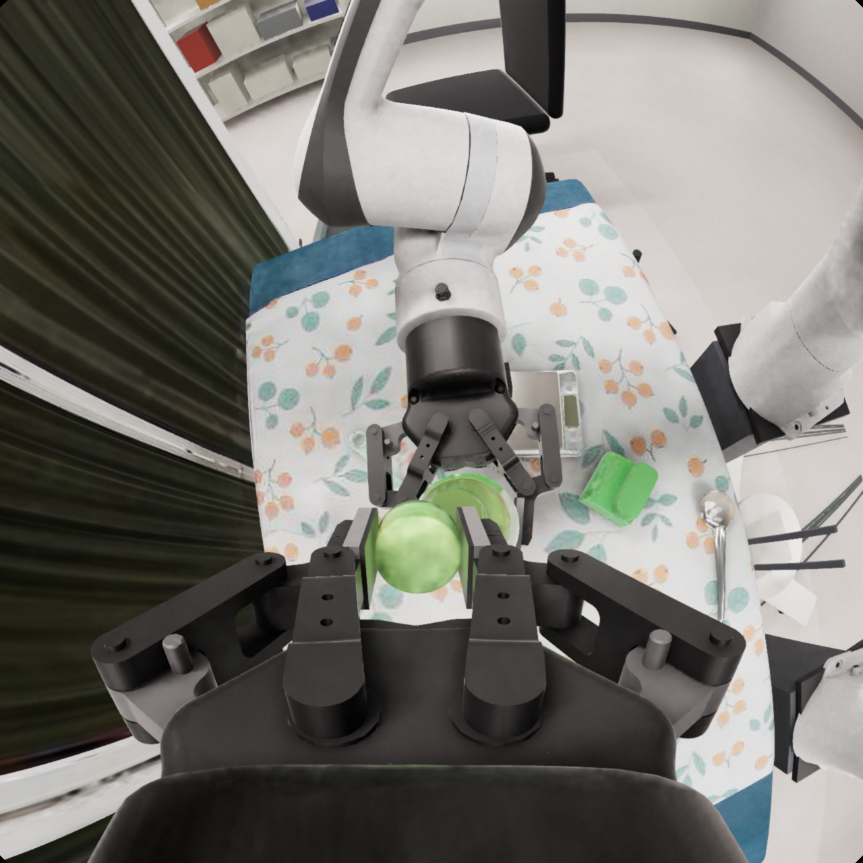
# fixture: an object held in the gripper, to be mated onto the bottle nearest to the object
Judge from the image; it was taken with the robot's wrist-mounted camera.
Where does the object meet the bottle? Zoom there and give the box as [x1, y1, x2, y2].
[340, 420, 540, 620]
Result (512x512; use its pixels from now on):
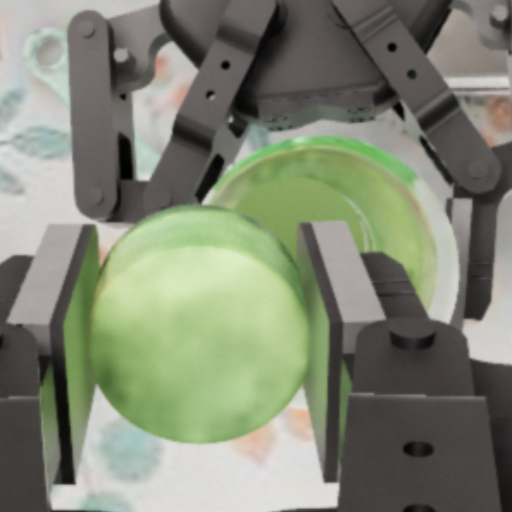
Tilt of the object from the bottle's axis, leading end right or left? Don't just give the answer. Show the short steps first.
Leading end at [199, 302]
10 mm back along its center line: [199, 330]
If it were straight, that would be at [184, 299]
The difference has a component of 13.1 px right
At about 7.17 px/mm, that's 13.1 / 7.17 = 1.8 mm
Its tail end leans asin(1.8 / 10) = 10° that way, so its leading end points left
Final answer: Left
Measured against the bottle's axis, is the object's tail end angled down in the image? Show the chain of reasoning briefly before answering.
Leading end at [199, 302]
10 mm back along its center line: [199, 330]
If it were straight, that would be at [184, 299]
The difference has a component of 30.2 px down in the image
At about 7.24 px/mm, that's 30.2 / 7.24 = 4.2 mm
Its tail end leans asin(4.2 / 10) = 25° that way, so its leading end points up in the image
Final answer: Yes
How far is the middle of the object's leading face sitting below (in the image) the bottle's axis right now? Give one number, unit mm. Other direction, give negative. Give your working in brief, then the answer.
Leading end at [199, 302], bottle at [292, 247]
Gap along the axis ≈ 31.6 mm
Pushed straight on, it lands at [235, 310]
Its miss has a component of 62.5 px down in the image
Scale that way ≈ 5.68 px/mm
Offset = 62.5 / 5.68 = 11.0 mm
Final answer: 11.0
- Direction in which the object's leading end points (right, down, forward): [-0.03, -0.13, 0.99]
